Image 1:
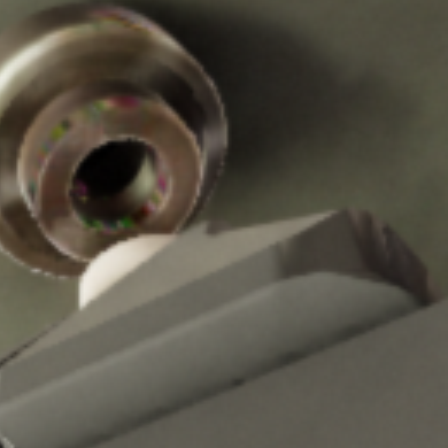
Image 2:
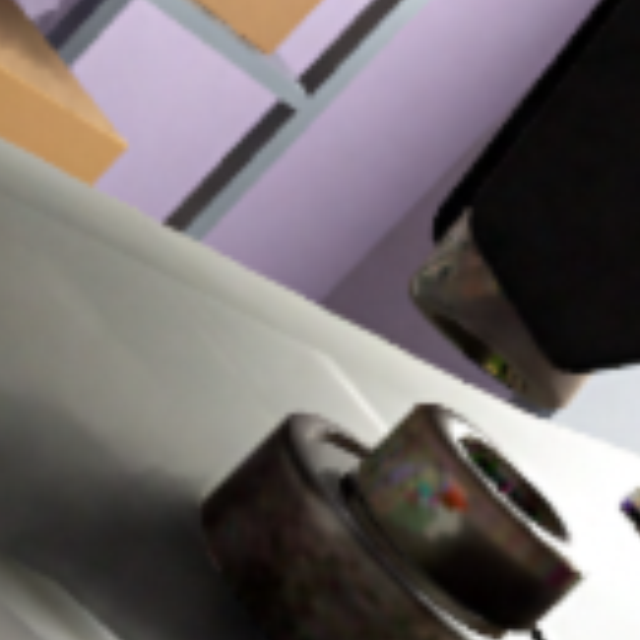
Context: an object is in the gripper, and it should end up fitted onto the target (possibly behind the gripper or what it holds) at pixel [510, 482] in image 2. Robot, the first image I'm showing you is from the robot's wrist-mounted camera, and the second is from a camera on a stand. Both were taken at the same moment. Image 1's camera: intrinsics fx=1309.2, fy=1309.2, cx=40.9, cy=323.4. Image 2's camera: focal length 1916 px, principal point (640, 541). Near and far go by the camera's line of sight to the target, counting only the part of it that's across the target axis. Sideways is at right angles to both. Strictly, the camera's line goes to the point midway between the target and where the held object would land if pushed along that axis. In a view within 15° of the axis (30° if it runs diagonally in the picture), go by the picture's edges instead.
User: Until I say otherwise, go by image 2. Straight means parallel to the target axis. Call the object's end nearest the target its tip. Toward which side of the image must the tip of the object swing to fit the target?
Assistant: Left
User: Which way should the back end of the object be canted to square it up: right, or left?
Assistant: It should be canted right.
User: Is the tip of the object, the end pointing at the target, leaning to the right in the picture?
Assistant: Yes
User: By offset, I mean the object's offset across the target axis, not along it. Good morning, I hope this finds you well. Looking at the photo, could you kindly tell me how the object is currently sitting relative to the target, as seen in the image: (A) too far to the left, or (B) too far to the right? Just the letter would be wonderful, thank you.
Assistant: A
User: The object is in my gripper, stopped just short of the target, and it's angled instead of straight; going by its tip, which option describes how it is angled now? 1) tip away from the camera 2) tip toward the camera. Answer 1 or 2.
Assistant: 2
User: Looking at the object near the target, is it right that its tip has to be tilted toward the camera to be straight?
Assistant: No
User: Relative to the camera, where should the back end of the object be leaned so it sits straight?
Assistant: Toward the camera
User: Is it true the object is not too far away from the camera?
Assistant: No
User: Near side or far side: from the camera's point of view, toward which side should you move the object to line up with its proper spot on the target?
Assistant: Near side
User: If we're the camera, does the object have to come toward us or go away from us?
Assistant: toward us
